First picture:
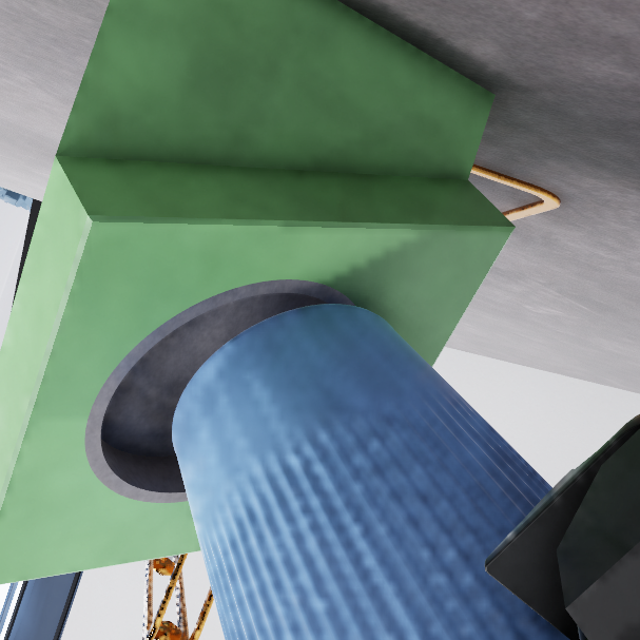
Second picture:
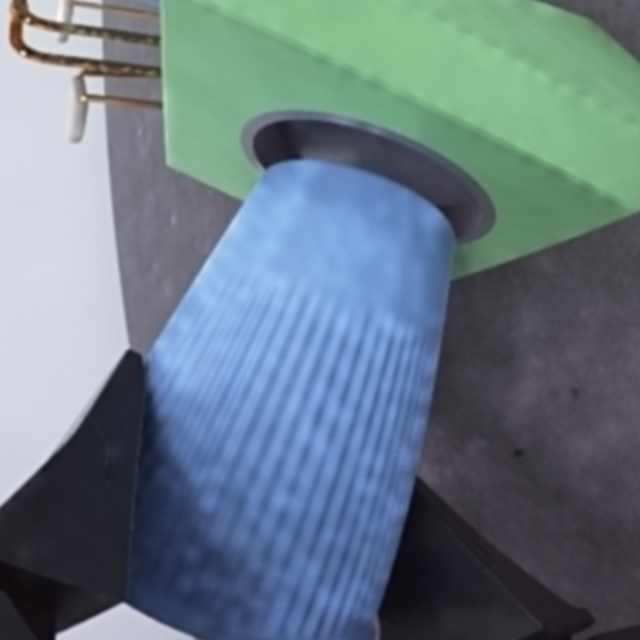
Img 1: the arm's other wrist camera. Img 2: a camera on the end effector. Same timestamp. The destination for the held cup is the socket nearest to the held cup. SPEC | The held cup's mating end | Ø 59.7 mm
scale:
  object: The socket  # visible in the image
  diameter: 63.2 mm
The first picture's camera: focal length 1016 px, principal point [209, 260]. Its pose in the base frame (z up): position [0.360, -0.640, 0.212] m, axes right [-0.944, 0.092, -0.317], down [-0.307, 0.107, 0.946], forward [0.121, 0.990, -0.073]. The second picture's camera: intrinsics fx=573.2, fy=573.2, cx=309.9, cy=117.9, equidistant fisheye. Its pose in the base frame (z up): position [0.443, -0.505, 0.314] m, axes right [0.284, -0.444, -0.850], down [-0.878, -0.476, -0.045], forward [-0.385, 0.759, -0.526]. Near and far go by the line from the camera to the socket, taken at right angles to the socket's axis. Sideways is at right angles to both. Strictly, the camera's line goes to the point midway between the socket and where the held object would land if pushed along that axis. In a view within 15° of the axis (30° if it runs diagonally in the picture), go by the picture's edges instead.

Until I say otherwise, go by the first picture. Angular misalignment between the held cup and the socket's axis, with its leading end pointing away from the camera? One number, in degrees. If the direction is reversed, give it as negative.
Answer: 2.4
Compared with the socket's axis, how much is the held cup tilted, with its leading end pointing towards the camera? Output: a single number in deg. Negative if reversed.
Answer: -2.4
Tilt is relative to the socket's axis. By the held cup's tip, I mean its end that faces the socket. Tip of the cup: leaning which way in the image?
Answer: Right
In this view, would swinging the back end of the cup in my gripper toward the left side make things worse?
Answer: Yes
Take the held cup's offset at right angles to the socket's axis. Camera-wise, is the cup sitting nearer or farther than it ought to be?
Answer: farther
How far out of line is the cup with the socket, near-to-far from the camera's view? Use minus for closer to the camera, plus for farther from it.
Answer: +6.1 mm
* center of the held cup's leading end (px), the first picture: [286, 394]
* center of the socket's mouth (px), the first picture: [232, 399]
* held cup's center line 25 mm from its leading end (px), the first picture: [334, 477]
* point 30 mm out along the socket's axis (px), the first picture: [292, 501]
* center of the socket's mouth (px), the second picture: [363, 188]
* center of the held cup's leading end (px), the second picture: [357, 213]
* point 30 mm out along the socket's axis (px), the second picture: [323, 294]
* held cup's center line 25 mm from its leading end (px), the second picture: [327, 294]
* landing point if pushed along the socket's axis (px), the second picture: [360, 204]
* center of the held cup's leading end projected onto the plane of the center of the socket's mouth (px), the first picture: [281, 386]
